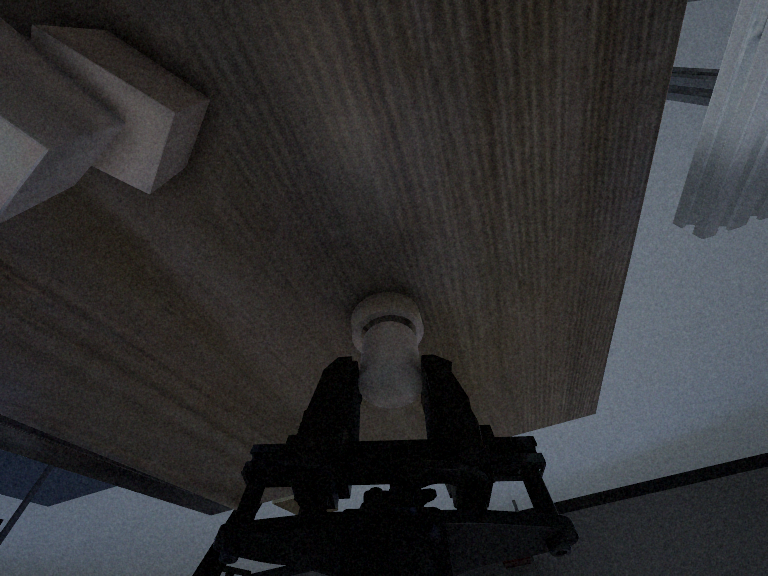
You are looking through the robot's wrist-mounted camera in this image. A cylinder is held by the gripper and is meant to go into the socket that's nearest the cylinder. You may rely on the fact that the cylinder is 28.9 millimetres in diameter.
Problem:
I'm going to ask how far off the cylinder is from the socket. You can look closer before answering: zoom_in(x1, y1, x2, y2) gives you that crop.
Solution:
zoom_in(340, 260, 500, 420)
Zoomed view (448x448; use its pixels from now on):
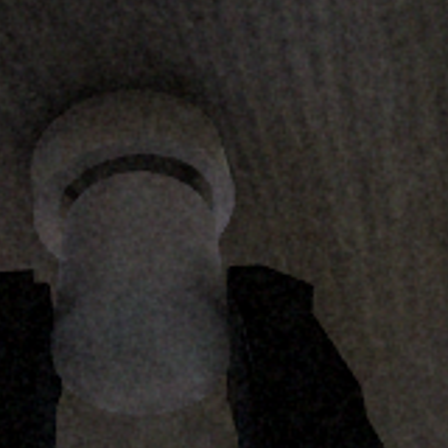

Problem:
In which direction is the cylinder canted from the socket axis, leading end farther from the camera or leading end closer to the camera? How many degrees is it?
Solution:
13° farther

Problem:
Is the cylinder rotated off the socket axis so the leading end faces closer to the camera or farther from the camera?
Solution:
farther

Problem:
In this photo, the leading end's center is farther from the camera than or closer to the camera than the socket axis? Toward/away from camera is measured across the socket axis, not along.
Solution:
closer

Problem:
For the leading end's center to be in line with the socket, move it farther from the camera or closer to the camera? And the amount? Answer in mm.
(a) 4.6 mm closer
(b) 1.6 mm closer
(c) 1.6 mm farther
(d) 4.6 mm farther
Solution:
d

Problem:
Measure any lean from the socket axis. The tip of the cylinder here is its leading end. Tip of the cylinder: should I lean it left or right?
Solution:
Left.

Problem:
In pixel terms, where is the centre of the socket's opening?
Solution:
(135, 213)

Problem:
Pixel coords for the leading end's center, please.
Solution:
(139, 235)

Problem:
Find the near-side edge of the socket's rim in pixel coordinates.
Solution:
(126, 156)

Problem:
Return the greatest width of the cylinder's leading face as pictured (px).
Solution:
153

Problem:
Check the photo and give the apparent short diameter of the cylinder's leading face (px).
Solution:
123

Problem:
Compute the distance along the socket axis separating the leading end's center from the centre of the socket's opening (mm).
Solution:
9.7

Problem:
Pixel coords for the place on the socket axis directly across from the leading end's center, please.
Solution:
(141, 250)

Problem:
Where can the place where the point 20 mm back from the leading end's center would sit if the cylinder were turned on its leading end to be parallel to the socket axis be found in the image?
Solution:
(154, 324)

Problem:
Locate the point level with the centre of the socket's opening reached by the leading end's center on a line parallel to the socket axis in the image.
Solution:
(133, 197)
